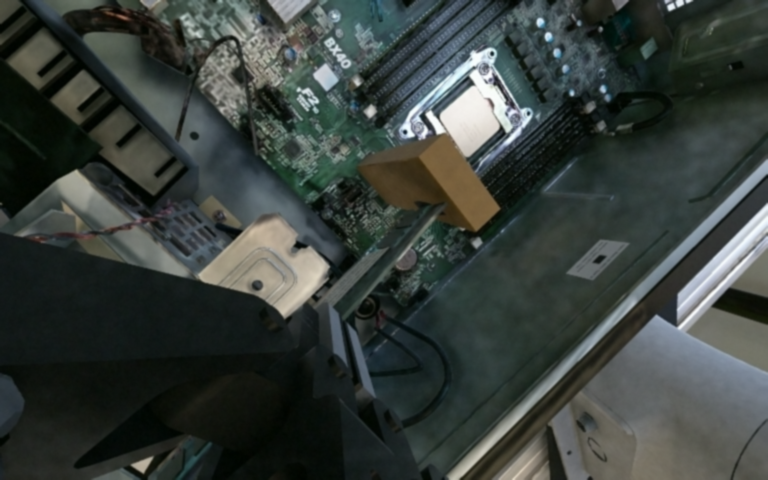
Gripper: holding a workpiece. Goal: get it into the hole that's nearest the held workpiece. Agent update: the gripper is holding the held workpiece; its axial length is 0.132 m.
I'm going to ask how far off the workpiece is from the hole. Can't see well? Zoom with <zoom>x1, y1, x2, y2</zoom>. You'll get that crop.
<zoom>320, 90, 570, 340</zoom>
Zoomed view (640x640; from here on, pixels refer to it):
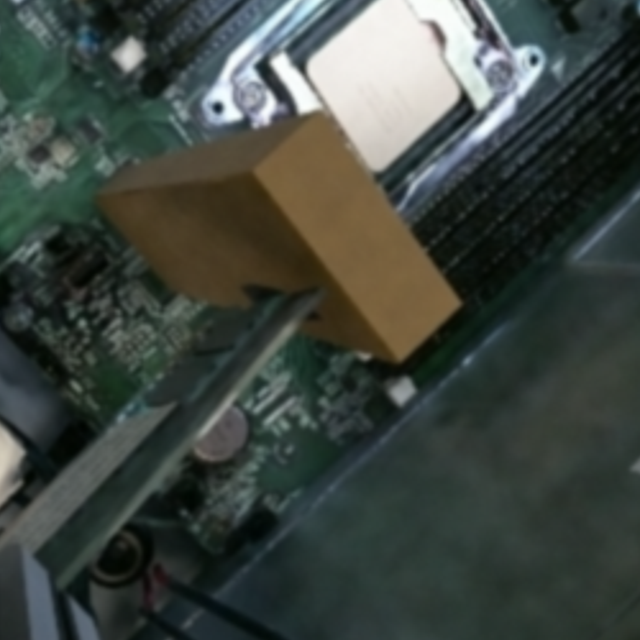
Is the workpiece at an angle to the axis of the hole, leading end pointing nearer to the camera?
No
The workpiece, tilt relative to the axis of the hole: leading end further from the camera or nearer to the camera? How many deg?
Further, 19.8 degrees
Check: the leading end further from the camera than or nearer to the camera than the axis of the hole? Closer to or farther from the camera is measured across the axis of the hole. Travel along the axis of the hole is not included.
Nearer
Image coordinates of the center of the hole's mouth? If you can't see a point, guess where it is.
[277, 301]
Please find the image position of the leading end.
[266, 302]
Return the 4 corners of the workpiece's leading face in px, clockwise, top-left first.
[215, 309], [322, 285], [328, 292], [220, 316]
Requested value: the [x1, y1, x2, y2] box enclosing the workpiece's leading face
[215, 285, 328, 316]
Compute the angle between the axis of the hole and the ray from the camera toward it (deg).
77.6 degrees
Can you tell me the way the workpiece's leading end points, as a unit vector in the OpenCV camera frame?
[0.63, -0.67, 0.39]
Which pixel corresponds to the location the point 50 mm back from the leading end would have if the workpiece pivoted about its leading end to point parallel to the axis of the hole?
[47, 505]
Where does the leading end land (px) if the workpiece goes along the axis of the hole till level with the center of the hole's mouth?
[294, 275]
